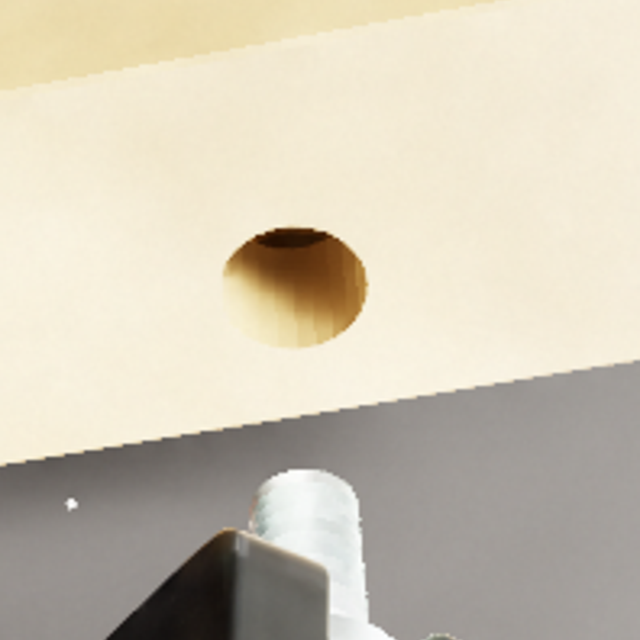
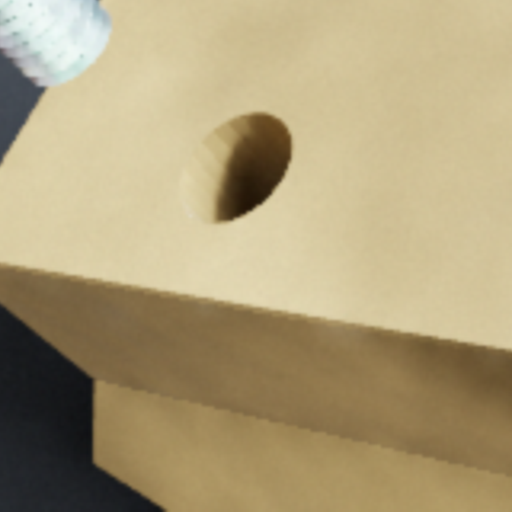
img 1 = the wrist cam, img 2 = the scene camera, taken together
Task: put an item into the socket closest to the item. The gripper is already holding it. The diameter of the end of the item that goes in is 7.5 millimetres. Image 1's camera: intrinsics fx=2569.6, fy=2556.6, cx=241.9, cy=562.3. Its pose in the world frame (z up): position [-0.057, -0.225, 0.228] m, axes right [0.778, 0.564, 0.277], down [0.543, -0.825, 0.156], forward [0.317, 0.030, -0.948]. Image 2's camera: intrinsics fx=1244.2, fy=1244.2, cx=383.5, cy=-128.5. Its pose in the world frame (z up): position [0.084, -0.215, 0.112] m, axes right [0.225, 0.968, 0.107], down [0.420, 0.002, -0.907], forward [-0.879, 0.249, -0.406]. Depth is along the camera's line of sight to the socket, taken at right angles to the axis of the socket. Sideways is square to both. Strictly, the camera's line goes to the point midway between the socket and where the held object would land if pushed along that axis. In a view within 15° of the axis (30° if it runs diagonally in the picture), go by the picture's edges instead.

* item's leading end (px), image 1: (303, 510)
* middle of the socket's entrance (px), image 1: (293, 289)
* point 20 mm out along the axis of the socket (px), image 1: (301, 454)
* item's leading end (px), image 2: (68, 44)
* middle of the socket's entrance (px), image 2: (235, 166)
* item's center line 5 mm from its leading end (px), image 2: (29, 4)
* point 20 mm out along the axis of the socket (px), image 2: (109, 24)
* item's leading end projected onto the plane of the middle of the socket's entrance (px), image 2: (214, 200)
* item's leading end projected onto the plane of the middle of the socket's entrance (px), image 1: (294, 326)
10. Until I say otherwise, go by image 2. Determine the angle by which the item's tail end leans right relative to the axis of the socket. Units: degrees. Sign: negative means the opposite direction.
-1
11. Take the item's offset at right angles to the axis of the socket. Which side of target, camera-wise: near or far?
Near.
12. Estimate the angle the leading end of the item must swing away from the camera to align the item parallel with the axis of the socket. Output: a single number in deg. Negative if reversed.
-1
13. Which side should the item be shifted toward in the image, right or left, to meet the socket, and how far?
Right, 3 mm
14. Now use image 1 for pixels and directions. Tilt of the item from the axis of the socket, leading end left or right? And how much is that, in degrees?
1° left
